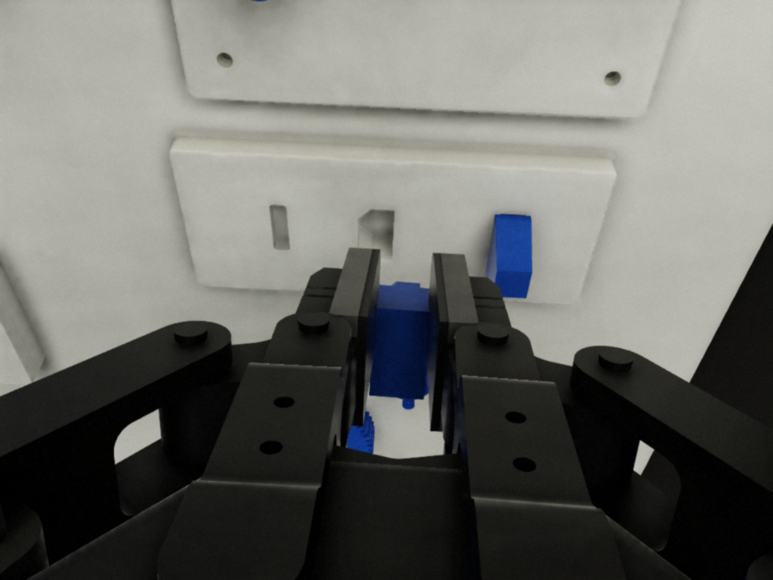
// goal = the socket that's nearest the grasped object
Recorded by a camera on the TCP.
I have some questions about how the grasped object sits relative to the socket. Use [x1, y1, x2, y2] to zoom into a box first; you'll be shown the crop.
[270, 130, 580, 440]
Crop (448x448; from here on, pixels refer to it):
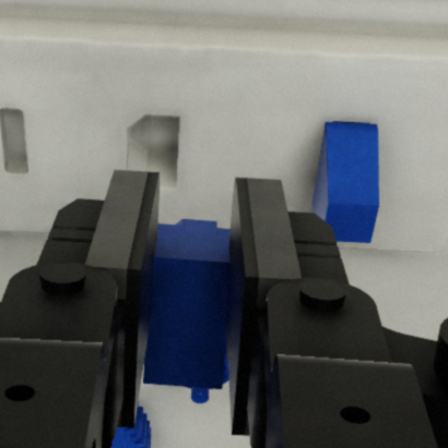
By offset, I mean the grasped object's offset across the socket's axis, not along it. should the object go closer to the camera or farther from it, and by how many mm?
farther from the camera, 1 mm
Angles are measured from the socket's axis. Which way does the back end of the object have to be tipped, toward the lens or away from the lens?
Away from the lens
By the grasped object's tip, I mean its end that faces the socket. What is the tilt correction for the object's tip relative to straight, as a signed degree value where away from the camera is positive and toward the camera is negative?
-26°
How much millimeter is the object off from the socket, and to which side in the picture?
8 mm to the right
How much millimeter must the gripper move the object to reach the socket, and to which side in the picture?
8 mm to the left
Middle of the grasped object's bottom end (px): [190, 264]
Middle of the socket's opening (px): [152, 153]
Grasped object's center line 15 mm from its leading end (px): [188, 297]
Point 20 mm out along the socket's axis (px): [146, 224]
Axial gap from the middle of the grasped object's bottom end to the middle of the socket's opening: 30 mm
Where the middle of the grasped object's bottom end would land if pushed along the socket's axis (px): [194, 153]
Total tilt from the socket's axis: 26°
